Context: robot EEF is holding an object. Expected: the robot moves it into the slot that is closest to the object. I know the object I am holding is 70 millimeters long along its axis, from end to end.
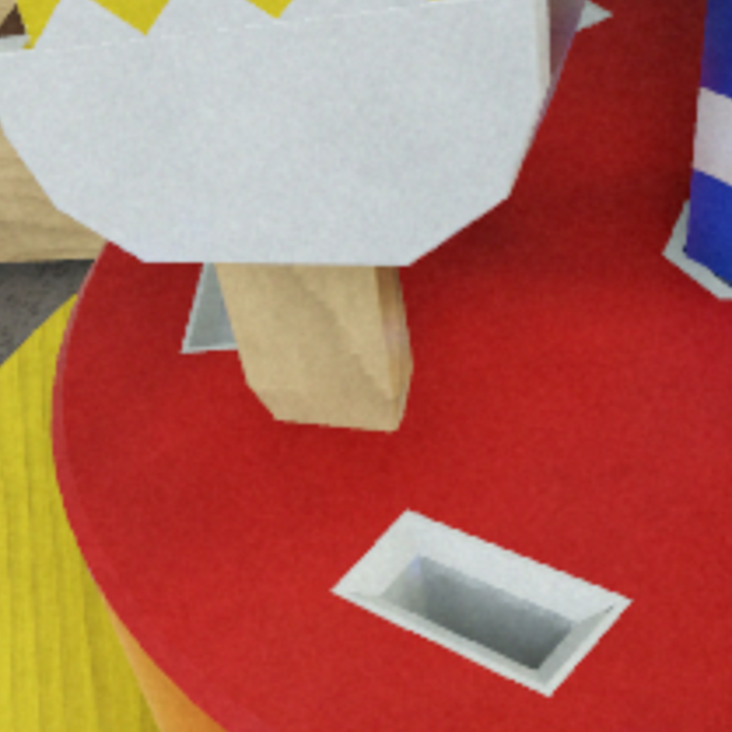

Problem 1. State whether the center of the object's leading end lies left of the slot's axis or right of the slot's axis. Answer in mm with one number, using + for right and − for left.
-6.0
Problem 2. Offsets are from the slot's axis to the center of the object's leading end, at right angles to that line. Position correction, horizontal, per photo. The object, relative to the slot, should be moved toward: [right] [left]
Right
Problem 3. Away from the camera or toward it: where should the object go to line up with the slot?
Toward it
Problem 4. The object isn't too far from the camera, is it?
Yes, it is.
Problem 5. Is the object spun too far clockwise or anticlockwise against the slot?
anticlockwise
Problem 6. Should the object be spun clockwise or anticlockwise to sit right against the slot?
clockwise
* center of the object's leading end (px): (337, 420)
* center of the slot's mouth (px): (472, 595)
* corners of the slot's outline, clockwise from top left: (412, 527), (601, 605), (541, 674), (355, 587)
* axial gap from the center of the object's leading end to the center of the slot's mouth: 9.2 mm
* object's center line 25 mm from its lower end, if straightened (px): (268, 70)
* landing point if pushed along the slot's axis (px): (355, 513)
